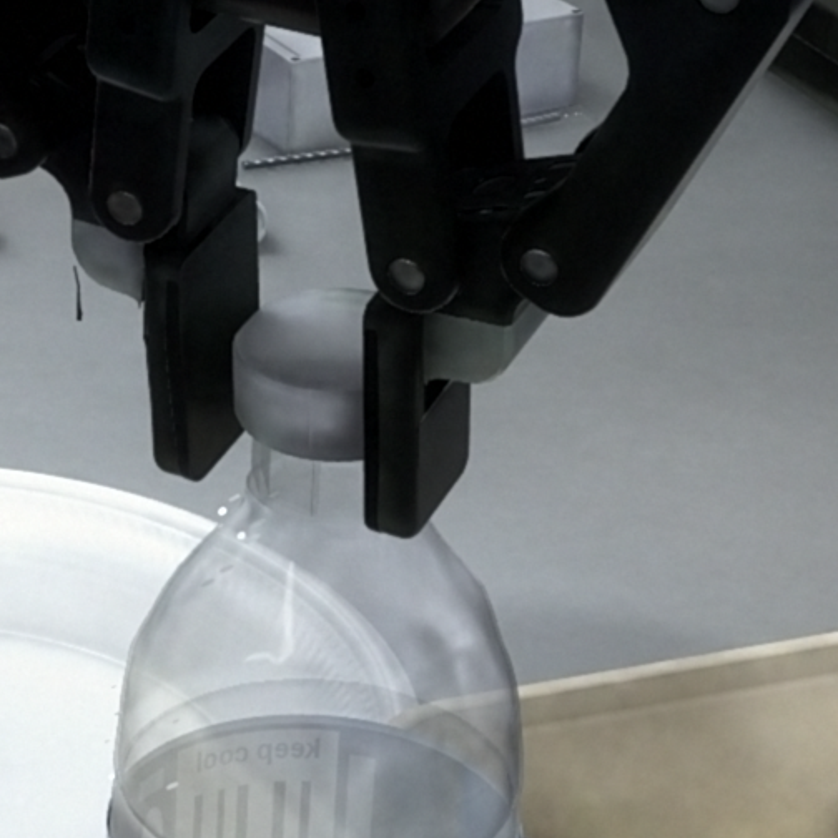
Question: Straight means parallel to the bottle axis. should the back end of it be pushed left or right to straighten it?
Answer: right
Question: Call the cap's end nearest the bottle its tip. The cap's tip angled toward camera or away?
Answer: away
